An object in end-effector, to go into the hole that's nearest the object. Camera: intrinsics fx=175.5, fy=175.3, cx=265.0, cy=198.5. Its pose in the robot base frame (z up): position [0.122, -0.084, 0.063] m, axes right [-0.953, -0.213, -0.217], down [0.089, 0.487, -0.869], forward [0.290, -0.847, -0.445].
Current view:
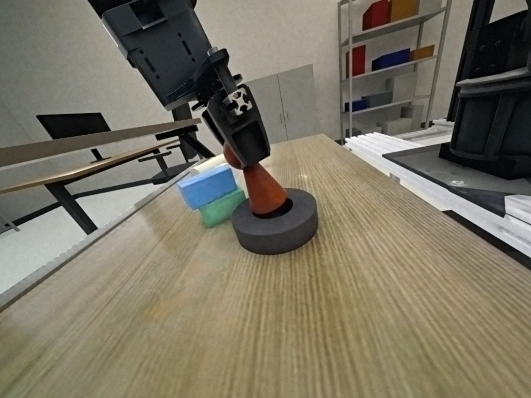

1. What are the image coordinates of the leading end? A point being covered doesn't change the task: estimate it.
(269, 201)
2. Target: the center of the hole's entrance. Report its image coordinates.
(272, 206)
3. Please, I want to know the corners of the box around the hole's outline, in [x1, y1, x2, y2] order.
[251, 196, 293, 218]
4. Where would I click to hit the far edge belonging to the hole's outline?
(270, 197)
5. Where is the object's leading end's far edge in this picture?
(267, 192)
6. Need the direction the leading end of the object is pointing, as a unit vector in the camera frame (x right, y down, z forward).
[0.42, 0.77, 0.47]
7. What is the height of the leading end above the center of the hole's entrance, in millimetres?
5.9 mm
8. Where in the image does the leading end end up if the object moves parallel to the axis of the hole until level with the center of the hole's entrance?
(270, 206)
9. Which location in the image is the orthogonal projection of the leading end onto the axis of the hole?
(271, 201)
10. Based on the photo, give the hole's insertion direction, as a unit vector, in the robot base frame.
[0.00, 0.00, -1.00]
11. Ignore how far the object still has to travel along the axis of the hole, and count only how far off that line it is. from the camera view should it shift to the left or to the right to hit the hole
to the right
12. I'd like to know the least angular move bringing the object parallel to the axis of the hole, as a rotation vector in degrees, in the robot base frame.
[7, -11, 0]
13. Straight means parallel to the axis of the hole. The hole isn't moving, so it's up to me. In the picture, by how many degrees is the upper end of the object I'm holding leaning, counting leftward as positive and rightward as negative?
13°
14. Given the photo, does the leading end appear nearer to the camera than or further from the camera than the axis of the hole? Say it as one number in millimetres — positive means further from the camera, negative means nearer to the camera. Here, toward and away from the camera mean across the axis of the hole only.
1.2
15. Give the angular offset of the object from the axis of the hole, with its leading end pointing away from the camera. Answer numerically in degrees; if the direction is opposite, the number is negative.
3
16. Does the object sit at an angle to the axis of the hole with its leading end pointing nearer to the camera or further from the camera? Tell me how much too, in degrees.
further, 3°
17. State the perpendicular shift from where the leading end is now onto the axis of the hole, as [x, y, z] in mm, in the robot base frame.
[-1.9, 0.7, 0.0]
